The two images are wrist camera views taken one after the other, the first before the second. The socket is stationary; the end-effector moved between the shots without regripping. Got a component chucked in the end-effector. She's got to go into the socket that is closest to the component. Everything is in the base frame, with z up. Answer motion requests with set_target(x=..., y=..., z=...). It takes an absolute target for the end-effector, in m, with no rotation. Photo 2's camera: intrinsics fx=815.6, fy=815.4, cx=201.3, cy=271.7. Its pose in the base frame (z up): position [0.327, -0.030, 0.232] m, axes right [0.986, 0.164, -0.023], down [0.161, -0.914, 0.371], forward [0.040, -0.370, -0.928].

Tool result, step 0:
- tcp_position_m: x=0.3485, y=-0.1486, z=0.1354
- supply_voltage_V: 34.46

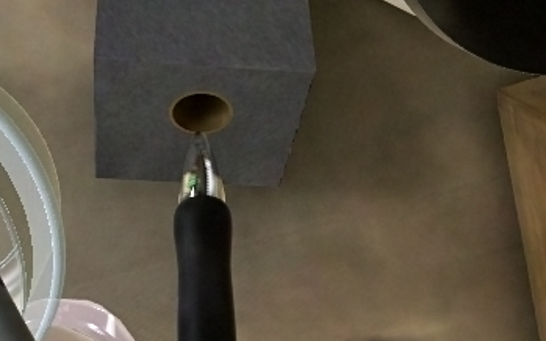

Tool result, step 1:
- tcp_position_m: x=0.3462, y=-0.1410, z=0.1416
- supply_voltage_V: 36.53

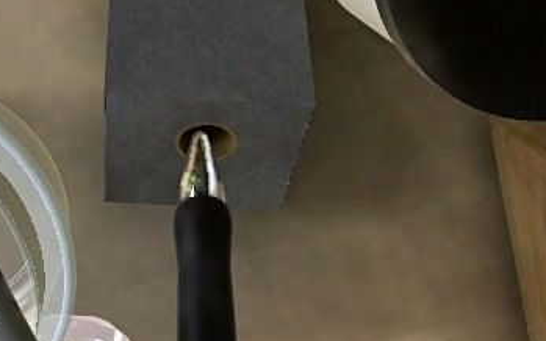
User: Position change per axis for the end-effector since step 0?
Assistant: x=-0.0023, y=0.0076, z=0.0062
